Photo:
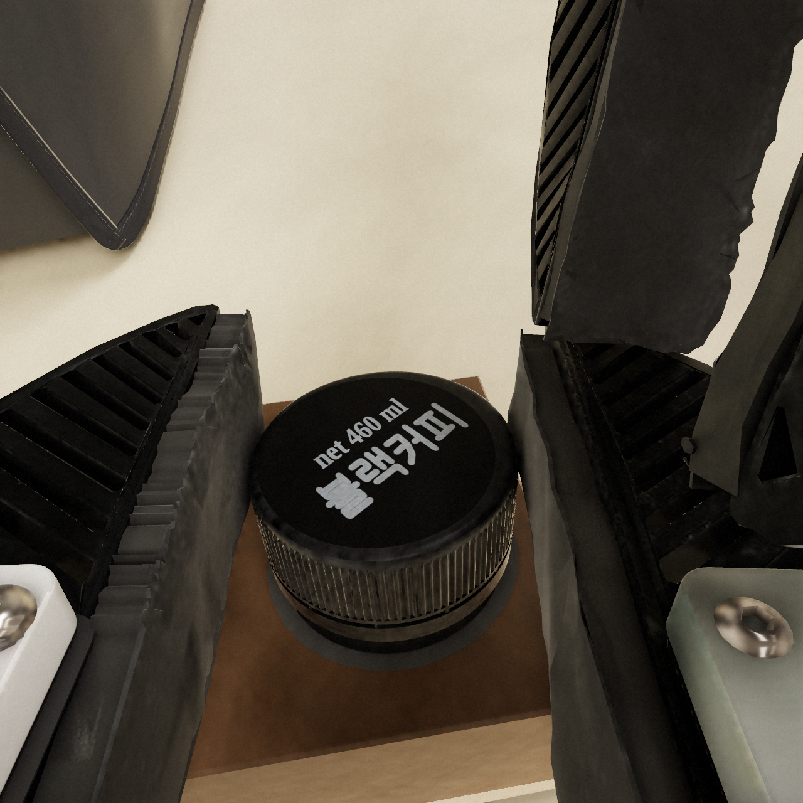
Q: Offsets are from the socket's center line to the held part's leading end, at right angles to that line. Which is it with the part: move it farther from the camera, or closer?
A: Move it farther from the camera, 7.7 mm.
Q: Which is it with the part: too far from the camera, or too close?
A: Too close to the camera, 7.7 mm.
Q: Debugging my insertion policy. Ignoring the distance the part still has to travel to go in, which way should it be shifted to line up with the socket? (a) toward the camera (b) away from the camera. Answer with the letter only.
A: b
